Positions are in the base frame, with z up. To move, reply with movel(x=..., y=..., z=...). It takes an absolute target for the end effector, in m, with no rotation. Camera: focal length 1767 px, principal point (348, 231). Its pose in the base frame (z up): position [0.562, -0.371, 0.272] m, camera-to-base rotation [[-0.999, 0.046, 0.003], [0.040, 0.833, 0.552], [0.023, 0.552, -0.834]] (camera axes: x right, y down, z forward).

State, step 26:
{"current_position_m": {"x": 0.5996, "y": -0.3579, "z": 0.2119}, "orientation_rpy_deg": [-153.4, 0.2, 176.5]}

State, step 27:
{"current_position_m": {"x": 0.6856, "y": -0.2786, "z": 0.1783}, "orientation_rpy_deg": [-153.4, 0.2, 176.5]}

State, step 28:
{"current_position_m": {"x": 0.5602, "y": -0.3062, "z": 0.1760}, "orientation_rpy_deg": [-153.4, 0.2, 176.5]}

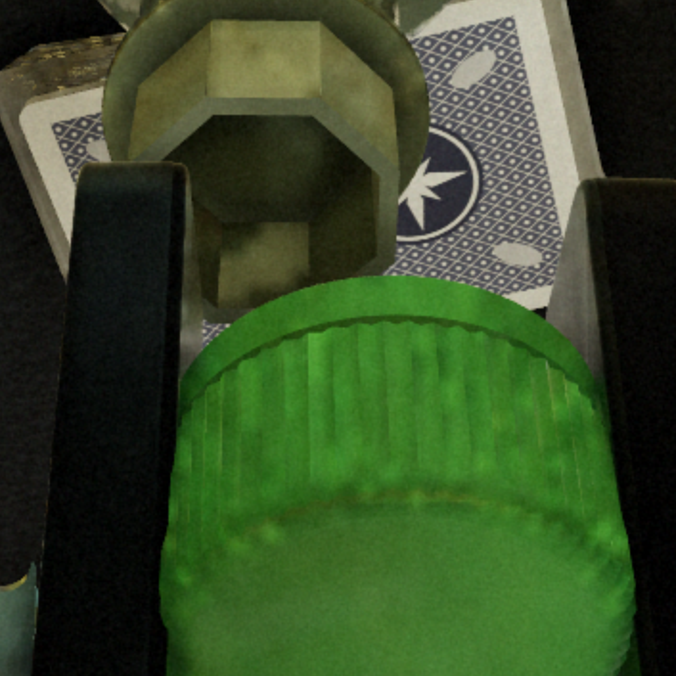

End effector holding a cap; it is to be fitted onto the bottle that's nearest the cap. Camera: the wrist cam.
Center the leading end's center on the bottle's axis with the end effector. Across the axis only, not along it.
movel(x=0.5682, y=-0.3048, z=0.1760)

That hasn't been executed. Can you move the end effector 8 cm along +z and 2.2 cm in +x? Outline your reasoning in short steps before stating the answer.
Now at {"x": 0.5602, "y": -0.3062, "z": 0.1760}
Move by {"x": 0.0220, "y": 0.0000, "z": 0.0800}
x: 0.5602 + 0.0220 = 0.5822
y: -0.3062 + 0.0000 = -0.3062
z: 0.1760 + 0.0800 = 0.2560
Final answer: movel(x=0.5822, y=-0.3062, z=0.2560)

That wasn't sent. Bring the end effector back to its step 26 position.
movel(x=0.5996, y=-0.3579, z=0.2119)
